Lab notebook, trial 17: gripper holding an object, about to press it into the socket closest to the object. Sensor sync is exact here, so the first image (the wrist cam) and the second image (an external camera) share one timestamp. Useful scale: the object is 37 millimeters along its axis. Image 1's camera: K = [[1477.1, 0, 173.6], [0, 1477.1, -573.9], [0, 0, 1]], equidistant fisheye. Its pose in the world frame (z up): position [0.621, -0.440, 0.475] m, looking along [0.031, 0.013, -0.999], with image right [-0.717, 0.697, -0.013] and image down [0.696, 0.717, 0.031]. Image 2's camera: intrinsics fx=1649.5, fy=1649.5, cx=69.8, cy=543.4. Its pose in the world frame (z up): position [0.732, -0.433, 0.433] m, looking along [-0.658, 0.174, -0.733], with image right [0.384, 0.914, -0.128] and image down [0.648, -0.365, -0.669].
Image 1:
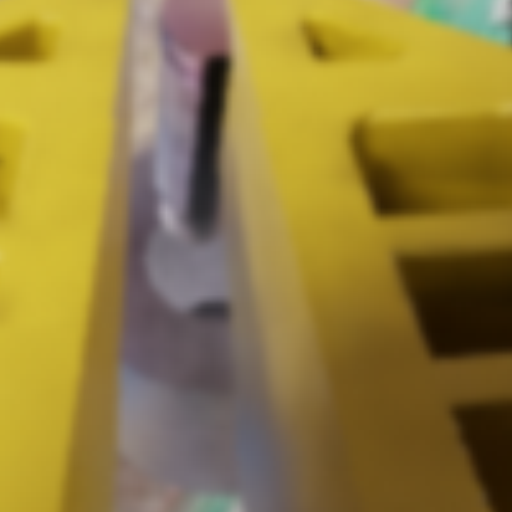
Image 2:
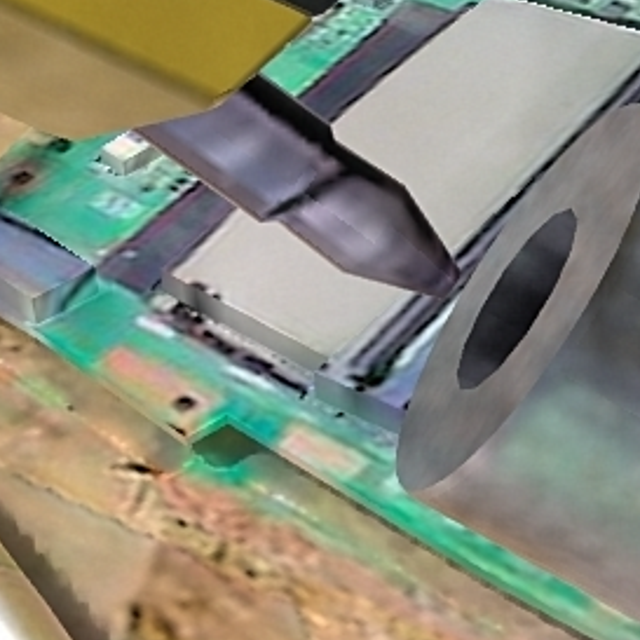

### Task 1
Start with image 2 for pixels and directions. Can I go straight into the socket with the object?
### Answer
No. Tilt the object's rear end 6° down in the image, pivoting on its leading end. Then slide it straight in.
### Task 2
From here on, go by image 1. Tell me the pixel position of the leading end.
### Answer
(196, 236)
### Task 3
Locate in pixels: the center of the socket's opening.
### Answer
(218, 256)
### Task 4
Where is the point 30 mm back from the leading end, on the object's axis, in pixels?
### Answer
(211, 62)
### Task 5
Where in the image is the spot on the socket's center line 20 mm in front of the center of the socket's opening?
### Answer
(212, 139)
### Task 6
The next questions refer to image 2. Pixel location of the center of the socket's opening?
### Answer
(514, 300)
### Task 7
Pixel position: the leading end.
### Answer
(450, 284)
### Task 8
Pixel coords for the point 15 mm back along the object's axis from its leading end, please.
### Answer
(237, 132)
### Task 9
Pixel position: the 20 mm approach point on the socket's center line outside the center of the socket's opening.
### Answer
(215, 129)
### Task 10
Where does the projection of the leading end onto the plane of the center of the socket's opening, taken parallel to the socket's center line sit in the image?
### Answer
(510, 318)
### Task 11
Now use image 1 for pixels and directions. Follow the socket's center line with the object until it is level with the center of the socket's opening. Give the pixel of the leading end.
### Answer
(198, 256)
